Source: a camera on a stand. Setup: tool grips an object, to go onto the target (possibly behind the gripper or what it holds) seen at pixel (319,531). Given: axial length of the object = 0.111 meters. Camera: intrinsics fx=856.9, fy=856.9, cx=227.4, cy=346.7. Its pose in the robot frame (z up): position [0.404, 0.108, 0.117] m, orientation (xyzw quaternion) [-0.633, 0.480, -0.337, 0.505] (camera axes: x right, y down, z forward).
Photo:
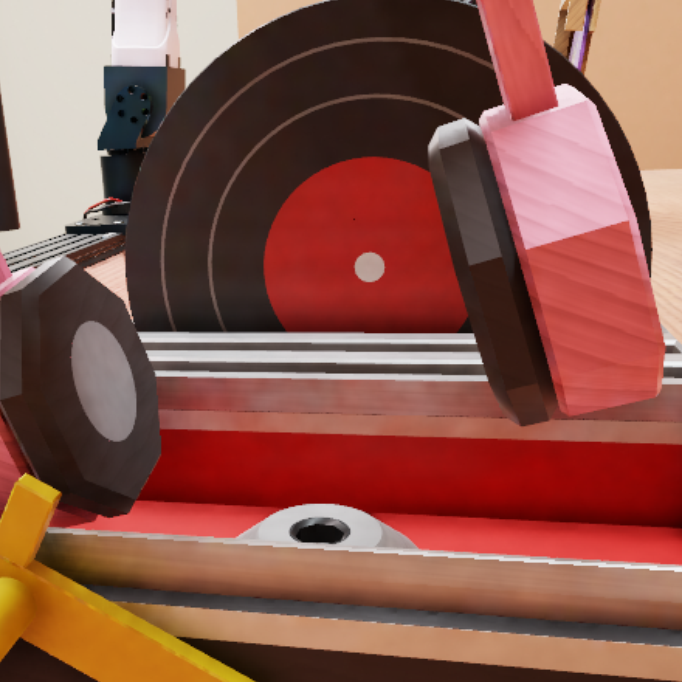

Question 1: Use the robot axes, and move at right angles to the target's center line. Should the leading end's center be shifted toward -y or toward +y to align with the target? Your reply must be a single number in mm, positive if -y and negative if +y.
0.1
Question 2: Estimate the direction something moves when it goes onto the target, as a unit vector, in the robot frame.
[0.00, 0.00, -1.00]
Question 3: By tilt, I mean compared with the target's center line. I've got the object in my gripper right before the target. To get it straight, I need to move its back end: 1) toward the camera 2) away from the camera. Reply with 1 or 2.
2
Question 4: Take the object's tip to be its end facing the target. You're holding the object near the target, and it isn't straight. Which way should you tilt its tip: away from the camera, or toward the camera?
toward
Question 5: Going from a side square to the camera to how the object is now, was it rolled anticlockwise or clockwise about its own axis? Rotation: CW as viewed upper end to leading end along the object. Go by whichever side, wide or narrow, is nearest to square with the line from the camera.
Clockwise
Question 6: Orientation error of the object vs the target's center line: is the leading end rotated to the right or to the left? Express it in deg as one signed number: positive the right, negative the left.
17
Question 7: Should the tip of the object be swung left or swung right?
It should be swung left.
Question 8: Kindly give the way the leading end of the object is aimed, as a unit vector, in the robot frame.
[0.15, -0.27, -0.95]
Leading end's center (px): (316, 446)
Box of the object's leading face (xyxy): [30, 342, 666, 539]
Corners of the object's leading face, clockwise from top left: (73, 477), (634, 342), (666, 400), (30, 539)
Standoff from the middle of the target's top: 16.5 mm
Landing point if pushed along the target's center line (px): (318, 532)
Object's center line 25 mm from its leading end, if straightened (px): (311, 305)
